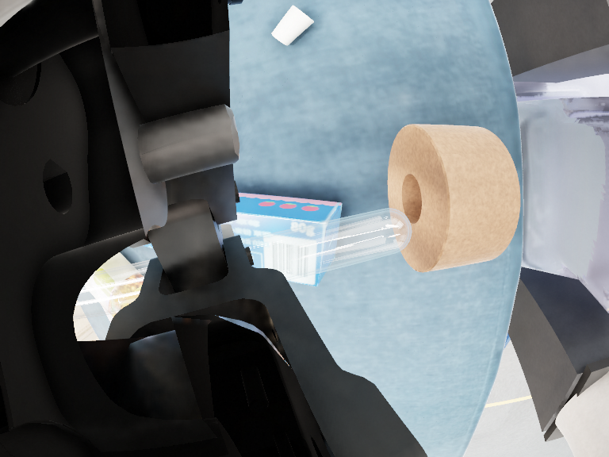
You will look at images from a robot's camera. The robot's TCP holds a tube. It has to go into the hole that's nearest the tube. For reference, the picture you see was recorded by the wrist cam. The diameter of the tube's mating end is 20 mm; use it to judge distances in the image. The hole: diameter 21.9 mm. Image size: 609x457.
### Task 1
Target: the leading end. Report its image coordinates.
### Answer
(408, 226)
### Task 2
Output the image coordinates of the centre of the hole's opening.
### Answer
(411, 198)
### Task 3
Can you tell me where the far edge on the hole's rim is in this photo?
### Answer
(402, 200)
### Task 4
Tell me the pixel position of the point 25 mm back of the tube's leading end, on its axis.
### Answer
(357, 238)
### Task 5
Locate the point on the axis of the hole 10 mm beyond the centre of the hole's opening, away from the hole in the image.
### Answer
(389, 200)
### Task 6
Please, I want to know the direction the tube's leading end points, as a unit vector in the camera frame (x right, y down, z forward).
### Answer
[0.97, -0.21, 0.13]
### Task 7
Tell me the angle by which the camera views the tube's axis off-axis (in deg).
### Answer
62
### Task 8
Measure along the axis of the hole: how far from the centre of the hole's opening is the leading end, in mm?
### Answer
1 mm
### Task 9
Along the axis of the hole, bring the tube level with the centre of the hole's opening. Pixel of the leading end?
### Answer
(410, 226)
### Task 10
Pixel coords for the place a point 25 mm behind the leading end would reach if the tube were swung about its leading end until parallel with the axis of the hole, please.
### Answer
(354, 232)
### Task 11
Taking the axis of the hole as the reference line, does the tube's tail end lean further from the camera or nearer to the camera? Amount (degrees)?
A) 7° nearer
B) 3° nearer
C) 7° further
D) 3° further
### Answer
A
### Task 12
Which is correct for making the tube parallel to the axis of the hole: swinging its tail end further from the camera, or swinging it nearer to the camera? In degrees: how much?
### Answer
7° further
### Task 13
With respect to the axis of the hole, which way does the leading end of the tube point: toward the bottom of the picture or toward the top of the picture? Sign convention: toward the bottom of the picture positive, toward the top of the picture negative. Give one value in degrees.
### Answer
-7
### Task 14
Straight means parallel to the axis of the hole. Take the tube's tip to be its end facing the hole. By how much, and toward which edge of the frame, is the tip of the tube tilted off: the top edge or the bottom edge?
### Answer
7° toward the top edge
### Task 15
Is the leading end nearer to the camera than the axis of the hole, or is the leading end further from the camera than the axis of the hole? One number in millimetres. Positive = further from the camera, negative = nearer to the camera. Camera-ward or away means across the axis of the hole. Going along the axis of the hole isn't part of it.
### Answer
3
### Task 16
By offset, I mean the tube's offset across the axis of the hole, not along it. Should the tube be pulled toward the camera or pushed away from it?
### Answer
pulled
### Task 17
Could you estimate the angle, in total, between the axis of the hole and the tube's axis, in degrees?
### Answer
9
